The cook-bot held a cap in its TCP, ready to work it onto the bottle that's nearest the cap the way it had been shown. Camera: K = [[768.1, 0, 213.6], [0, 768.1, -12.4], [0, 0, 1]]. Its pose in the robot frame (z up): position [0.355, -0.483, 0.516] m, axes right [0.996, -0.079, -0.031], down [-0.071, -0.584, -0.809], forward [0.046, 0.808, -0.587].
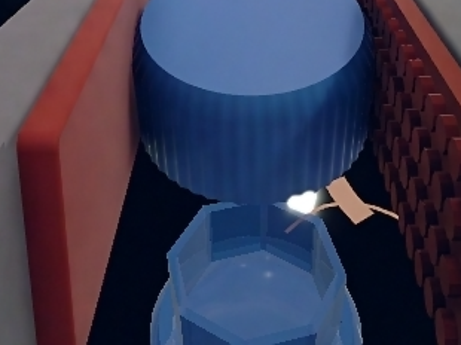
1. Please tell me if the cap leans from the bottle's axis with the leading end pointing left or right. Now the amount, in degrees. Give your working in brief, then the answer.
Leading end at (252, 114)
10 mm back along its center line: (251, 56)
If it were straight, that would be at (252, 57)
The difference has a component of 0.6 px left
At about 7.95 px/mm, that's 0.6 / 7.95 = 0.1 mm
Its back end leans asin(0.1 / 10) = 1° that way, so its leading end points right
Answer: Right, 1°
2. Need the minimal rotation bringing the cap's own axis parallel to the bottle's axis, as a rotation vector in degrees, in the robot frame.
[1, 0, 0]
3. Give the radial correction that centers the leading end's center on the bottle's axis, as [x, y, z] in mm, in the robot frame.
[-0.8, -9.1, 0.0]
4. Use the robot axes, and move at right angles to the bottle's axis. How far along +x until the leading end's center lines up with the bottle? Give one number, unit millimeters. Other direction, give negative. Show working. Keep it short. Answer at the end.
Move right ≈ 0.3 mm, along [0.99, -0.12, 0.00]
Move to the far side ≈ -9.1 mm, along [0.12, 0.99, 0.00]
x: 0.3 × 0.99 + -9.1 × 0.12 = -0.8 mm
Answer: -0.8
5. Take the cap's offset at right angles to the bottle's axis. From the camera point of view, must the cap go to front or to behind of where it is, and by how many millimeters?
To front, 9.1 mm
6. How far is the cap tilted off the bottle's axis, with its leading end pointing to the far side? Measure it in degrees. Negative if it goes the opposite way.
-1
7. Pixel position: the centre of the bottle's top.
(255, 264)
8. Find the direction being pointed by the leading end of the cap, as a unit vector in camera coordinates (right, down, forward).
[0.04, 0.82, 0.58]
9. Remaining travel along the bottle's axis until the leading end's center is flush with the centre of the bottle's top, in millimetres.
20.2 mm
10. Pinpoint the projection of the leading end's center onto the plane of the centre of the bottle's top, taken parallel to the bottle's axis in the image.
(252, 210)
